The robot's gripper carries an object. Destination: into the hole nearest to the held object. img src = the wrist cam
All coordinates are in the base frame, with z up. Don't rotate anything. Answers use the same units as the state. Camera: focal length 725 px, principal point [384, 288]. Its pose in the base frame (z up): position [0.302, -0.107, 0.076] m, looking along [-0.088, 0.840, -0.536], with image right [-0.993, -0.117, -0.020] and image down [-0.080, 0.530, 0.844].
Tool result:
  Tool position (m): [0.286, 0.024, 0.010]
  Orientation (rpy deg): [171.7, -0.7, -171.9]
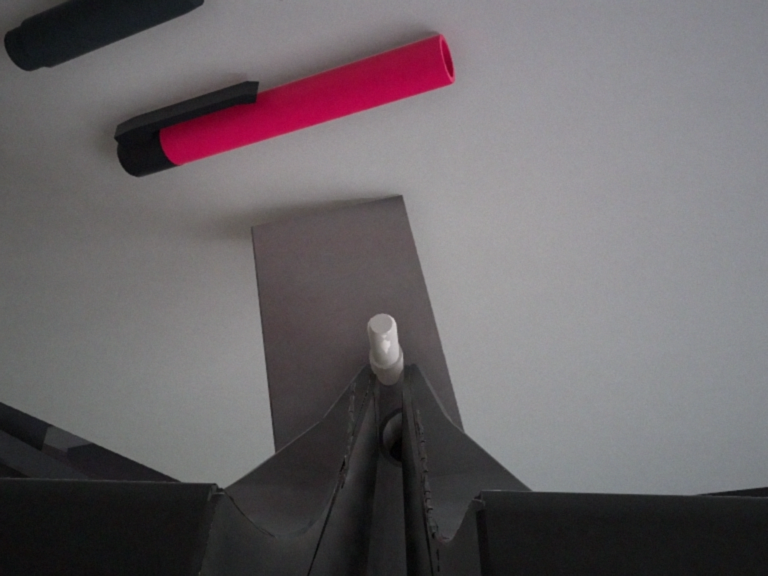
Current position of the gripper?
[0.286, 0.024, 0.010]

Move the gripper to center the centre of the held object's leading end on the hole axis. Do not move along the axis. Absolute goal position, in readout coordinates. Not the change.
[0.283, 0.023, 0.018]

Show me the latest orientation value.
[171.7, -0.7, -171.9]
